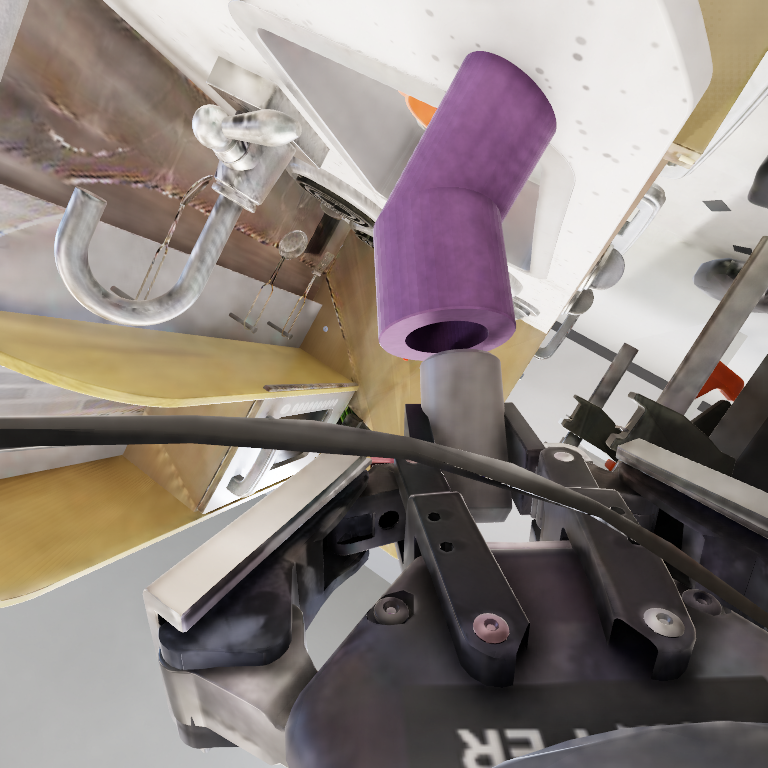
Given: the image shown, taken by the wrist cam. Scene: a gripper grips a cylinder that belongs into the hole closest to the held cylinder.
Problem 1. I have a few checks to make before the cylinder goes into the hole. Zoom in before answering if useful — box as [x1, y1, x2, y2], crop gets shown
[300, 260, 620, 580]
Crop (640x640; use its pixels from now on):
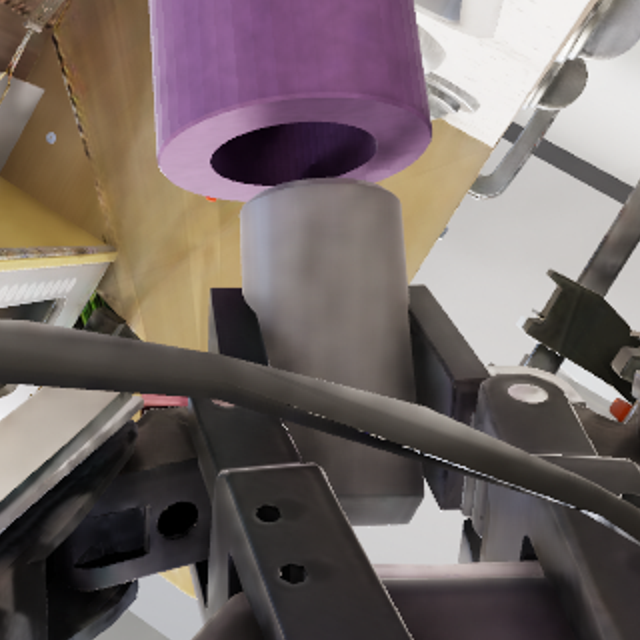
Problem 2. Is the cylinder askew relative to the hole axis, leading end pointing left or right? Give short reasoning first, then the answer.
Leading end at (318, 200)
30 mm back along its center line: (328, 372)
If it were straight, that would be at (336, 371)
The difference has a component of 7.7 px left
At about 6.12 px/mm, that's 7.7 / 6.12 = 1.3 mm
Its tail end leans asin(1.3 / 30) = 2° that way, so its leading end points right
Answer: right
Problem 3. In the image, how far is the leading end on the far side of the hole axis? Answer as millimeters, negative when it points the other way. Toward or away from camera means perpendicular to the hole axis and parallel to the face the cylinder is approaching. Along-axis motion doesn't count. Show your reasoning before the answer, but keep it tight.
Leading end at (318, 200), hole at (293, 156)
Gap along the axis ≈ 6.7 mm
Pushed straight in, it lands at (315, 164)
Its miss has a component of 10.1 px away from the camera
Scale that way ≈ 2.1 px/mm
Offset = 10.1 / 2.1 = 4.8 mm
Answer: 4.8
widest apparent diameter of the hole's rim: 168 px
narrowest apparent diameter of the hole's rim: 62 px
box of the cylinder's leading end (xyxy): [241, 173, 397, 222]
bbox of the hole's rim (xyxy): [210, 121, 377, 185]
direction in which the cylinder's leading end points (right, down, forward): [-0.01, -0.96, 0.26]
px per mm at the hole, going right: 5.9
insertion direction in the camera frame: [-0.05, -0.96, 0.29]
